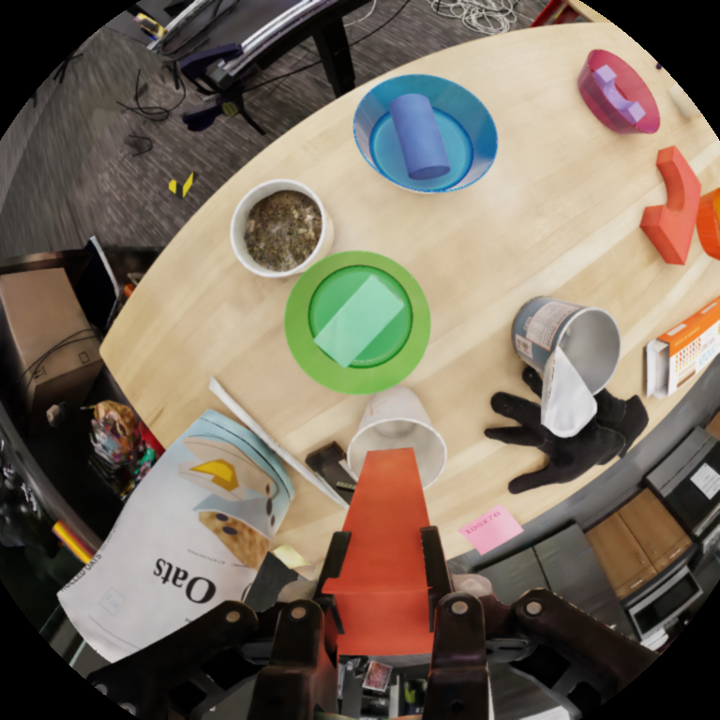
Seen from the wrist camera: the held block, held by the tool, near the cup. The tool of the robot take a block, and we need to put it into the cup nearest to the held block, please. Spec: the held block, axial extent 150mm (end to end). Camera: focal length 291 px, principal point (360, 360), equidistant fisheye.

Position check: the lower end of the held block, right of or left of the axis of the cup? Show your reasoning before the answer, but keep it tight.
Leading end at (392, 471), cup at (397, 461)
Gap along the axis ≈ 5.8 mm
Pushed straight in, it lands at (391, 466)
Its miss has a component of 5.4 px left
Scale that way ≈ 1.28 px/mm
Offset = 5.4 / 1.28 = 4.2 mm
So: Left

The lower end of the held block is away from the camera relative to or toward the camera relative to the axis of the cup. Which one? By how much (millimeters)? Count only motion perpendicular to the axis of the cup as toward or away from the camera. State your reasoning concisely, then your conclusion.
Leading end at (392, 471), cup at (397, 461)
Gap along the axis ≈ 5.8 mm
Pushed straight in, it lands at (391, 466)
Its miss has a component of 5.1 px away from the camera
Scale that way ≈ 0.99 px/mm
Offset = 5.1 / 0.99 = 5.2 mm
So: Away, 5.2 mm

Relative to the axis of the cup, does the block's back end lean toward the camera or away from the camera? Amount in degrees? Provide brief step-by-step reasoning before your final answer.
If it were straight, the block would be seen about 39° from end-on
It's seen about 21° from end-on
Its back end leans 39 - 21 = 18° toward the camera, so its leading end points away from the camera
So: Toward, 18 deg

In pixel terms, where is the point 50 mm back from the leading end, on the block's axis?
(391, 499)

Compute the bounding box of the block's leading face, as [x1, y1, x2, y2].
[367, 446, 416, 493]

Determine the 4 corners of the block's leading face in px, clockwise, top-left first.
(367, 450), (413, 446), (416, 490), (371, 493)

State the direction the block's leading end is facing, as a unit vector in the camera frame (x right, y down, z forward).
[0.11, 0.01, 0.99]

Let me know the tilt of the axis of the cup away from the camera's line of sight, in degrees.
37 deg

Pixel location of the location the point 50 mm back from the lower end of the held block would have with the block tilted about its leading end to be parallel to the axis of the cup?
(392, 518)

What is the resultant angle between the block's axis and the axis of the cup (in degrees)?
18 deg
